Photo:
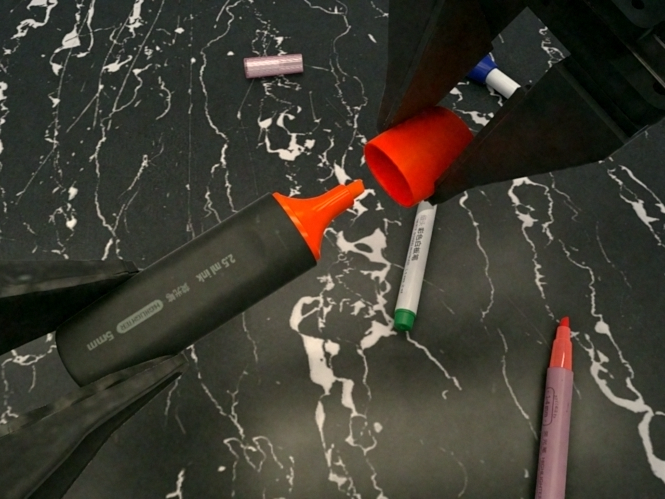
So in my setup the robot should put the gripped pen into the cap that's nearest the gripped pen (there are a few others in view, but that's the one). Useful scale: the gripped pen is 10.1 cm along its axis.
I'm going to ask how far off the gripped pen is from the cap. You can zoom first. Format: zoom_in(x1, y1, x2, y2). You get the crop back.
zoom_in(270, 70, 460, 260)
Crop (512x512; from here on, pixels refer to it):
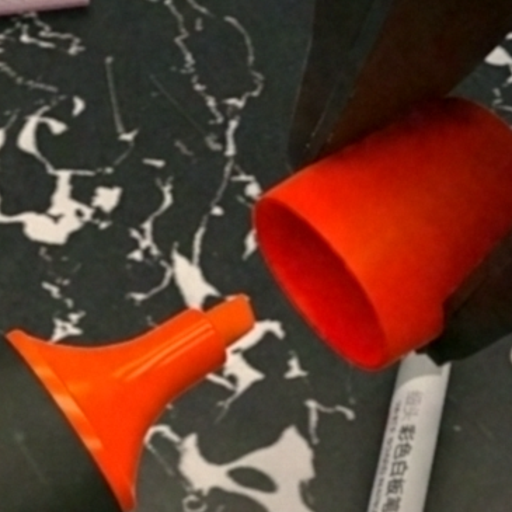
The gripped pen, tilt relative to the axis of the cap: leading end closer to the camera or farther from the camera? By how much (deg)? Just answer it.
7° closer
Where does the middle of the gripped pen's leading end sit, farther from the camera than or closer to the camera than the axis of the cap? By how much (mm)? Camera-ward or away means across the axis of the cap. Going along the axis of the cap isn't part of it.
4.3 mm closer
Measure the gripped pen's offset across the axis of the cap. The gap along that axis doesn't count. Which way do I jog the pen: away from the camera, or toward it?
away
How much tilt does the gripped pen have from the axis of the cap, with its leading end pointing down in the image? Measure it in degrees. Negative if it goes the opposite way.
-1
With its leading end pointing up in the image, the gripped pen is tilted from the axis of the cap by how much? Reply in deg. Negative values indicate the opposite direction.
1
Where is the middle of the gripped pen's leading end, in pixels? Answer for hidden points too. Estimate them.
(253, 307)
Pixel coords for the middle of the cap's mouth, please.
(318, 284)
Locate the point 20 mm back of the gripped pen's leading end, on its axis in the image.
(113, 395)
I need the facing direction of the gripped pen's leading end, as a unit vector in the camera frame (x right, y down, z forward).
[0.82, -0.53, 0.19]
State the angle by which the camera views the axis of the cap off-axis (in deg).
62
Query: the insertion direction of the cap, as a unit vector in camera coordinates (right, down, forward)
[0.80, -0.51, 0.32]
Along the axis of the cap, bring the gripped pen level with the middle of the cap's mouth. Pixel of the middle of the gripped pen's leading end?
(325, 264)
